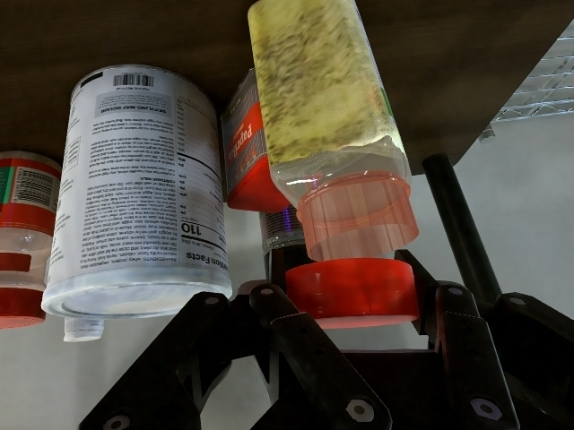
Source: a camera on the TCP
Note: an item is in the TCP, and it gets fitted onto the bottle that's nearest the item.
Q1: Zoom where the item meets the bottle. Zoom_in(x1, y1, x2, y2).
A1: zoom_in(180, 90, 480, 390)
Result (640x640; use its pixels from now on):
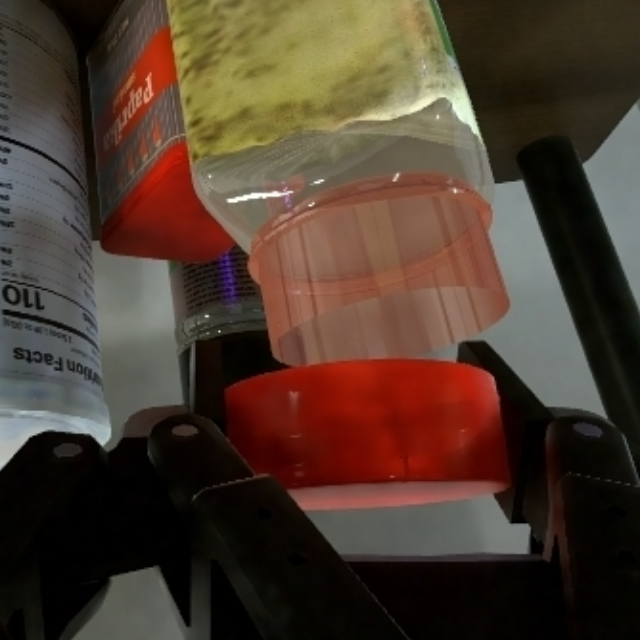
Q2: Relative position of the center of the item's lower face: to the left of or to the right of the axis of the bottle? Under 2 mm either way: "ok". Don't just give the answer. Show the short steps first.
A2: Leading end at (352, 394), bottle at (369, 252)
Gap along the axis ≈ 29.0 mm
Pushed straight on, it lands at (324, 265)
Its miss has a component of 46.6 px left
Scale that way ≈ 4.69 px/mm
Offset = 46.6 / 4.69 = 9.9 mm
So: left
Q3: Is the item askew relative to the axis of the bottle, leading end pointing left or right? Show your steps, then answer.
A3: Leading end at (352, 394)
20 mm back along its center line: (362, 497)
If it were straight, that would be at (373, 496)
The difference has a component of 11.0 px left
At about 5.25 px/mm, that's 11.0 / 5.25 = 2.1 mm
Its rear end leans asin(2.1 / 20) = 6° that way, so its leading end points right
So: right
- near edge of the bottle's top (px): (360, 197)
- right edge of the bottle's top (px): (494, 224)
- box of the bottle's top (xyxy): [247, 190, 494, 298]
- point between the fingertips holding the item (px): (336, 374)
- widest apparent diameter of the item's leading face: 278 px
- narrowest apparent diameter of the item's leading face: 60 px
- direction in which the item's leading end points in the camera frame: [-0.04, -0.92, 0.38]
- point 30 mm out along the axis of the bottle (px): (402, 388)
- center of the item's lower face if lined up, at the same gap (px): (400, 383)
